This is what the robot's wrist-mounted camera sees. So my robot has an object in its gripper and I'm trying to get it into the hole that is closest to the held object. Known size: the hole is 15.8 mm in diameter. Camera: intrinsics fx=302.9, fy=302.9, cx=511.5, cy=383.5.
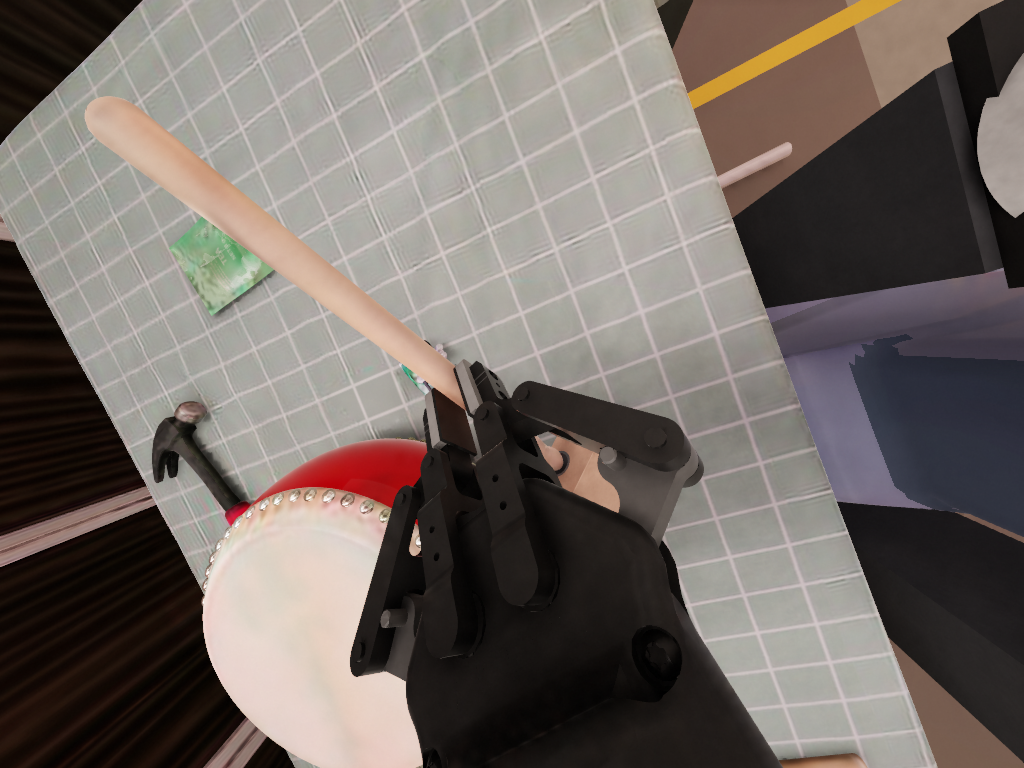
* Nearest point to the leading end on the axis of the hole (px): [556, 462]
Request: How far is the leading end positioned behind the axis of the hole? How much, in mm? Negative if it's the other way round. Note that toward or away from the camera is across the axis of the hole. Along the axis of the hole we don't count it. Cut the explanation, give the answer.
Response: -4.0
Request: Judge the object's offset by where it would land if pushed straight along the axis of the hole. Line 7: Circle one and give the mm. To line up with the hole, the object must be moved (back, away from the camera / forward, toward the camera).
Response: Back, away from the camera, 4.0 mm
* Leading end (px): [559, 465]
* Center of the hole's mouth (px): [558, 463]
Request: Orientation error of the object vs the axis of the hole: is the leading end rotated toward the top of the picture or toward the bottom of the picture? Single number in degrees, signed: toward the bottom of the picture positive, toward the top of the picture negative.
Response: 1
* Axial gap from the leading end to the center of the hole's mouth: 1.6 mm
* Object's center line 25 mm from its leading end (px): [536, 447]
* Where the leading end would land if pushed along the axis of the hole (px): [561, 466]
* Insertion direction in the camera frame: [0.66, 0.57, 0.49]
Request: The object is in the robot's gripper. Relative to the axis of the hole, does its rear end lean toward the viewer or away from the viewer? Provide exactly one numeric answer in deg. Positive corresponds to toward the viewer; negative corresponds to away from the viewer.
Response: 0
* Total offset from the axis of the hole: 4.0 mm
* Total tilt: 1 deg
